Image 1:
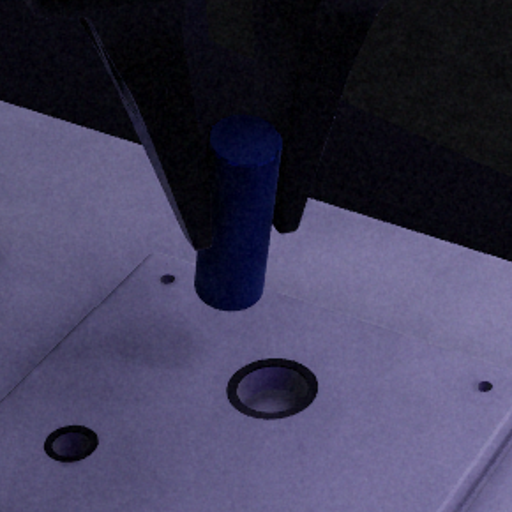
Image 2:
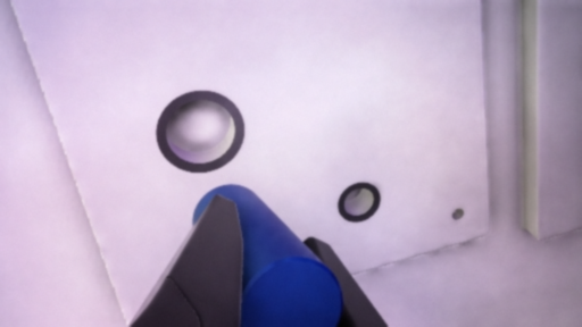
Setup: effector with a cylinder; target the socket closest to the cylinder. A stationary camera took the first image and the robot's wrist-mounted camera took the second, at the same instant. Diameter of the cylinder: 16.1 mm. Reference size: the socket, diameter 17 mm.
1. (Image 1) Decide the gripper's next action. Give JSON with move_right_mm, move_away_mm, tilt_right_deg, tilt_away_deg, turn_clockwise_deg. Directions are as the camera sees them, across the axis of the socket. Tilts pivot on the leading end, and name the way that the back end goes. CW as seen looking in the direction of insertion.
{"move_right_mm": 8.4, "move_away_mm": -5.0, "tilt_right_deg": -7, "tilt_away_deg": 11, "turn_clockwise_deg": 0}
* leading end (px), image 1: (229, 286)
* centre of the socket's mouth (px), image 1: (272, 388)
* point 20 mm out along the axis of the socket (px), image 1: (268, 324)
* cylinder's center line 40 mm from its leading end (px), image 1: (241, 168)
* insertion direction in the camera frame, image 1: [-0.03, 0.78, 0.62]
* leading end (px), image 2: (229, 219)
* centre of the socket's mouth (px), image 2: (201, 132)
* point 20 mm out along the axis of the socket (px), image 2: (211, 165)
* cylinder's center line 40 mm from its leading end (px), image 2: (276, 287)
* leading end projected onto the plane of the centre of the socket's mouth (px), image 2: (211, 166)
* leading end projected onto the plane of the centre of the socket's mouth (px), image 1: (236, 377)
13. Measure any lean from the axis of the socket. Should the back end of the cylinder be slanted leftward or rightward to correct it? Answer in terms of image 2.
It should be slanted leftward.
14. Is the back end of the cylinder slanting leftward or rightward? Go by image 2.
It slants rightward.
